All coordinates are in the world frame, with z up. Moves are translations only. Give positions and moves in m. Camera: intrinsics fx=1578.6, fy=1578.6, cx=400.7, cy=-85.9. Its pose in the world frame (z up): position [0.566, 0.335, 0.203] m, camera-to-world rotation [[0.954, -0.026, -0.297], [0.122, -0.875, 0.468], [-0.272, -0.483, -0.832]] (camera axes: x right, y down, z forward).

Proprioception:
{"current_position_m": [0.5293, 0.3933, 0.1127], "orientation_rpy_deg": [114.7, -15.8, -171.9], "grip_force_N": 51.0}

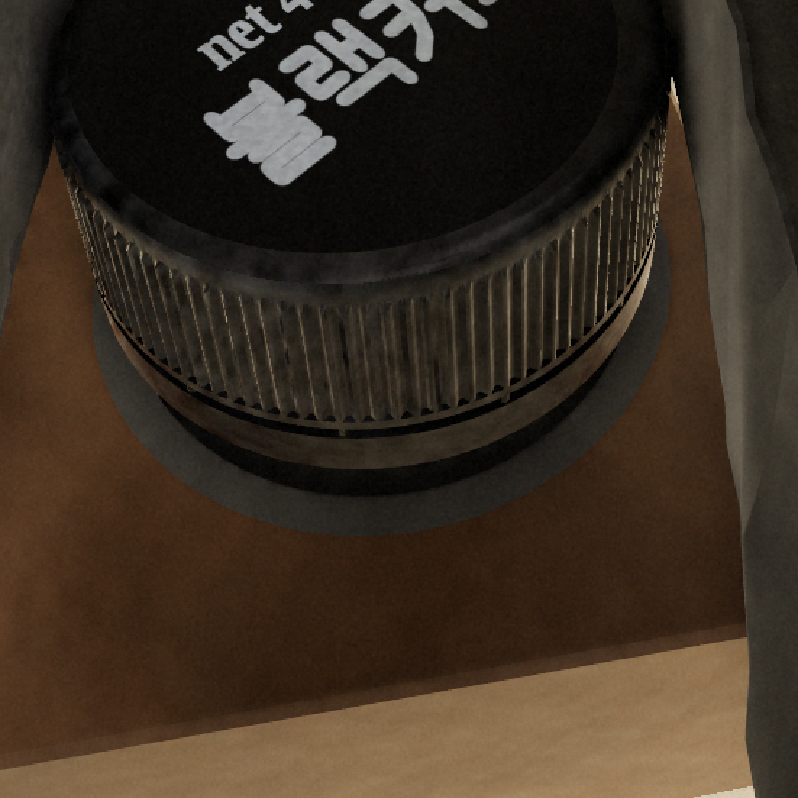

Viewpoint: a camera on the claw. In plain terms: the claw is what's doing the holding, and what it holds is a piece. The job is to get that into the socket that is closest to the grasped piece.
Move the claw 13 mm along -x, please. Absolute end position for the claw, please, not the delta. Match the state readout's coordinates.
[0.5163, 0.3933, 0.1127]

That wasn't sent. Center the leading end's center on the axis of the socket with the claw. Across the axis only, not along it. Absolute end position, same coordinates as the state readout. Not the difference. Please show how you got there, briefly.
Now at [0.5293, 0.3933, 0.1127]
Move by [-0.0020, 0.0070, -0.0024]
x: 0.5293 - 0.0020 = 0.5273
y: 0.3933 + 0.0070 = 0.4003
z: 0.1127 - 0.0024 = 0.1103
Final answer: [0.5273, 0.4003, 0.1103]
